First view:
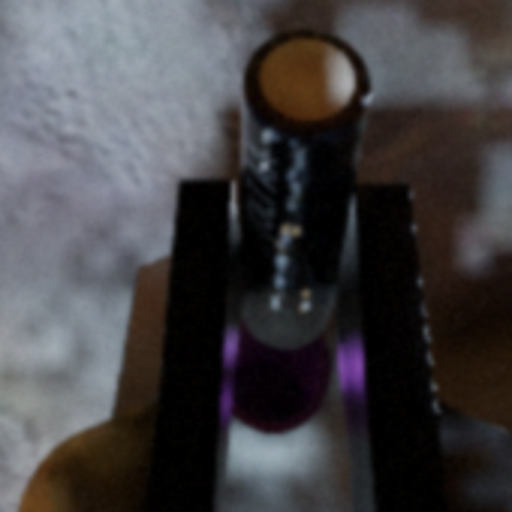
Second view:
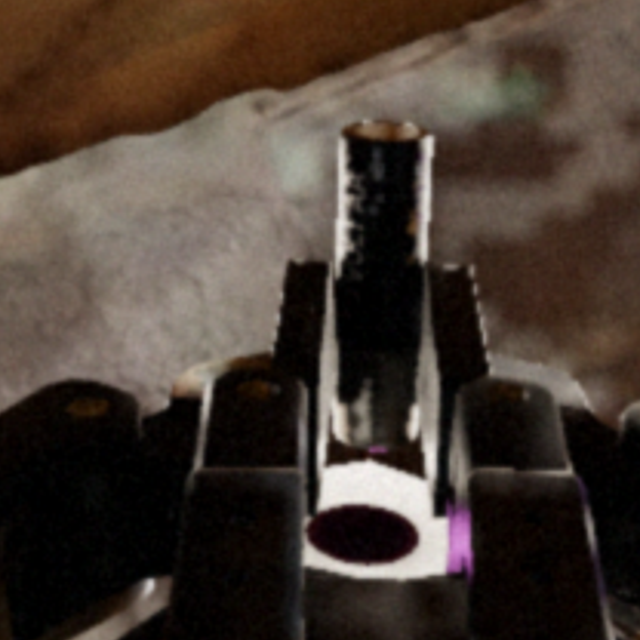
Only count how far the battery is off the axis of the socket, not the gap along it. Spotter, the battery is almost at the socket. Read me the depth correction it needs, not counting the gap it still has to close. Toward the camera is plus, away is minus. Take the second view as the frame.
+1.7 mm
